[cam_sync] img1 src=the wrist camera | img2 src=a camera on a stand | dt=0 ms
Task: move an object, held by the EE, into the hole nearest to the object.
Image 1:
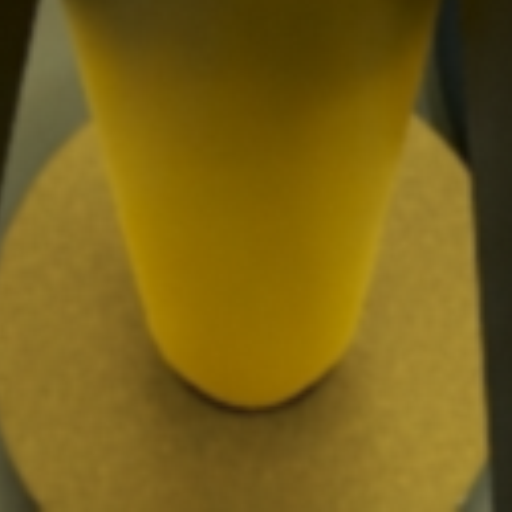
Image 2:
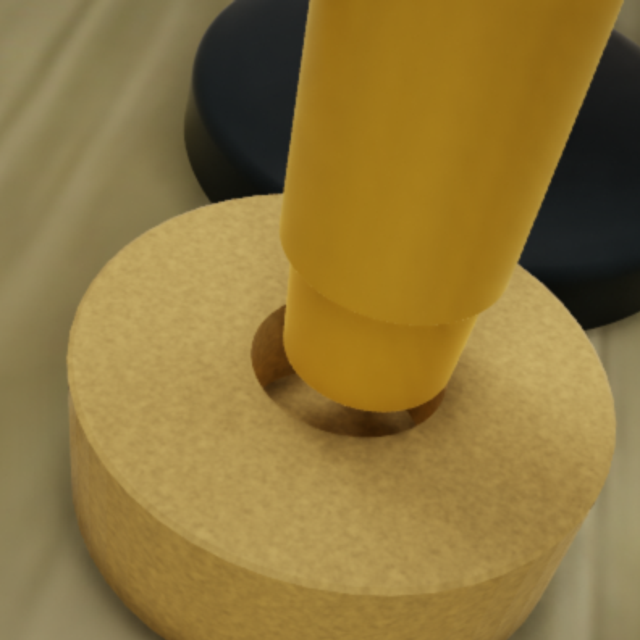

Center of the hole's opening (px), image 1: (253, 312)
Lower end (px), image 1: (254, 321)
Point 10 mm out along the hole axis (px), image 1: (252, 294)
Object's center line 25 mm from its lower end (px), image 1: (253, 274)
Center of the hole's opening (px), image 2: (350, 362)
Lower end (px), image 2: (368, 351)
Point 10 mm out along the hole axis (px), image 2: (363, 310)
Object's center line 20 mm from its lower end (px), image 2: (398, 237)
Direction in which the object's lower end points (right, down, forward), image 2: [-0.16, 0.61, 0.78]
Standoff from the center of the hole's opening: 4.0 mm
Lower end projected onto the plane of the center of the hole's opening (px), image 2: (362, 371)
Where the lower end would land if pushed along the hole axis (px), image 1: (254, 328)
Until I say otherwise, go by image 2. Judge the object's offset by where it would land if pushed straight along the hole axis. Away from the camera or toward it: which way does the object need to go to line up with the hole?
away
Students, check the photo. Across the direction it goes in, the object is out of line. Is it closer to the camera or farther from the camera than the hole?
Closer
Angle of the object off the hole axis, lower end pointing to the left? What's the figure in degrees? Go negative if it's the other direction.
0.3
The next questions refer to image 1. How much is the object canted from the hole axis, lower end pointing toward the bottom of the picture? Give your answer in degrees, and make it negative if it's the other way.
-0.1
